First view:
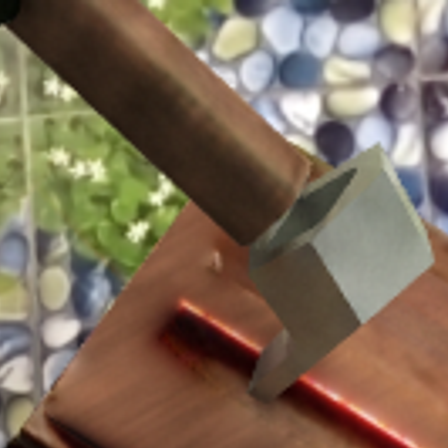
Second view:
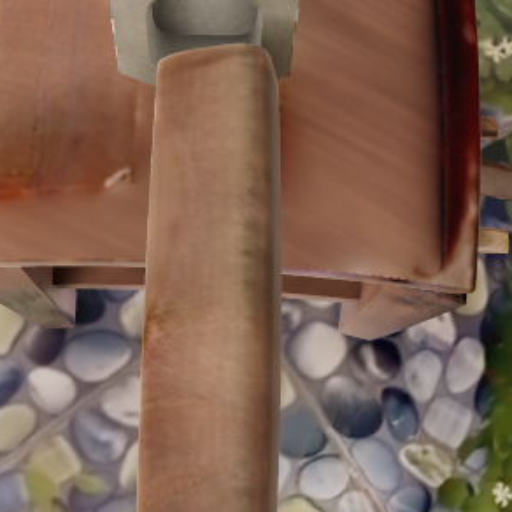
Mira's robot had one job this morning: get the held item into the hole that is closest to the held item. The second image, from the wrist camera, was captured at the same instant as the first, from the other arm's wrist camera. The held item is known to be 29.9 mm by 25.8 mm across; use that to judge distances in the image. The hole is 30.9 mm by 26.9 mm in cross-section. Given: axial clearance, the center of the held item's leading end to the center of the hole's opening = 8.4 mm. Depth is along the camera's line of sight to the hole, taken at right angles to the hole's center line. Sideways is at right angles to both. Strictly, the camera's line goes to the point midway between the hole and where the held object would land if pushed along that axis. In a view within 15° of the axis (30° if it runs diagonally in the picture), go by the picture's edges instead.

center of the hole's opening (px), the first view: (309, 211)
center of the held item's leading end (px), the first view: (279, 211)
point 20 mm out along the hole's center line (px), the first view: (285, 171)
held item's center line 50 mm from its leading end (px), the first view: (193, 128)
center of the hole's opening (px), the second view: (204, 35)
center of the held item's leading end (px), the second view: (219, 69)
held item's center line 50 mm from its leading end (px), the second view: (216, 225)
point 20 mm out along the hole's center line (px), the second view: (203, 77)
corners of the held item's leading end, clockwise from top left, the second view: (158, 51), (260, 37), (276, 88), (184, 98)
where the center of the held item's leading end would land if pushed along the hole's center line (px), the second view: (219, 52)
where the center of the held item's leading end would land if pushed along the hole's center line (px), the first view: (289, 227)
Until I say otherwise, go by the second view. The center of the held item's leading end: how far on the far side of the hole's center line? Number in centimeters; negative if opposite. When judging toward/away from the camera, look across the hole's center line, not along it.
0.61
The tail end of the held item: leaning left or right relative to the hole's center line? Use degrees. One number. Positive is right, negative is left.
-1
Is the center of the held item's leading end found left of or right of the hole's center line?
right
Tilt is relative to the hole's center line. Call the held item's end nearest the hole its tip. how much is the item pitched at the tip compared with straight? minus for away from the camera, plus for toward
+13°
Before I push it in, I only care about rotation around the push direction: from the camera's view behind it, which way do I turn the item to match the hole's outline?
Clockwise
